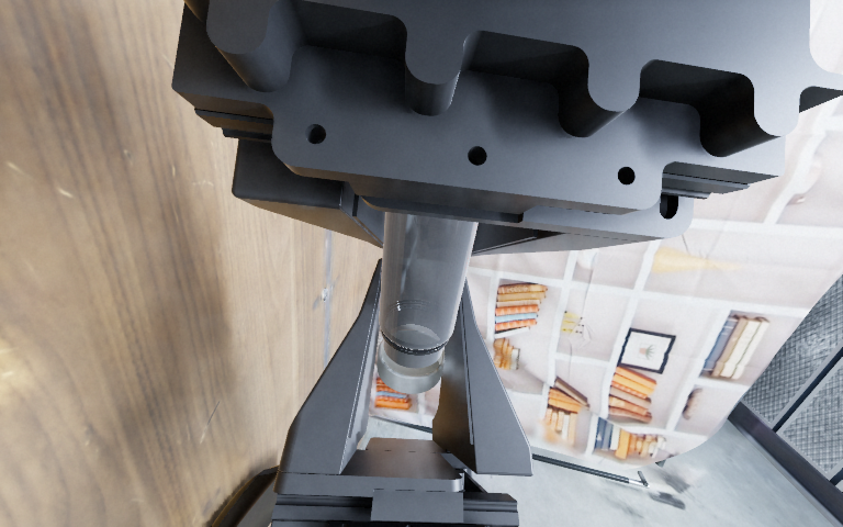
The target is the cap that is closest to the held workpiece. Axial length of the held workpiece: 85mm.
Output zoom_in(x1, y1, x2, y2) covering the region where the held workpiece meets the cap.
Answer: zoom_in(240, 140, 530, 430)
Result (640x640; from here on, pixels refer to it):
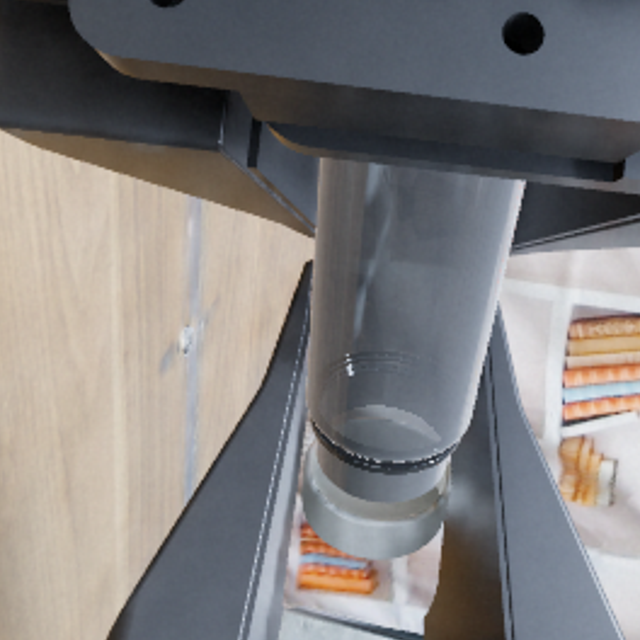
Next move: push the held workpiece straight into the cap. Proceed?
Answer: Not yet. Swing the held workpiece's tail end 3° away from the camera, pivoting on its leading end. Move the held workpiece 1.9 mm away from the camera. Then slide it straight in.
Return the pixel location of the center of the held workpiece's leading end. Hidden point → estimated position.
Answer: (382, 449)
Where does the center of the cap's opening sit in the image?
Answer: (379, 464)
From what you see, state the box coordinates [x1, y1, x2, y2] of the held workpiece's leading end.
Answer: [316, 405, 446, 502]
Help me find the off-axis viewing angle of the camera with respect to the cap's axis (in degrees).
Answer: 47°
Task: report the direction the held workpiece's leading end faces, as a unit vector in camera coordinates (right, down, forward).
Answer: [-0.12, 0.88, 0.46]
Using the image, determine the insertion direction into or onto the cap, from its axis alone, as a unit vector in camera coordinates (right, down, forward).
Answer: [-0.12, 0.90, 0.41]
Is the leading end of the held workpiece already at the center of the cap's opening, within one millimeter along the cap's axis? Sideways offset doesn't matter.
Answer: no
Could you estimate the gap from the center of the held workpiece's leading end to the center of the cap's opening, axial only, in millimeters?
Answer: 6.2 mm
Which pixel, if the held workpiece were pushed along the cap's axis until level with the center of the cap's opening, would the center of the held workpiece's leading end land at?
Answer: (379, 470)
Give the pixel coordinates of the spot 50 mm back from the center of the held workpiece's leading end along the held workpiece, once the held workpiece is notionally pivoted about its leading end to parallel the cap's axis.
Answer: (410, 250)
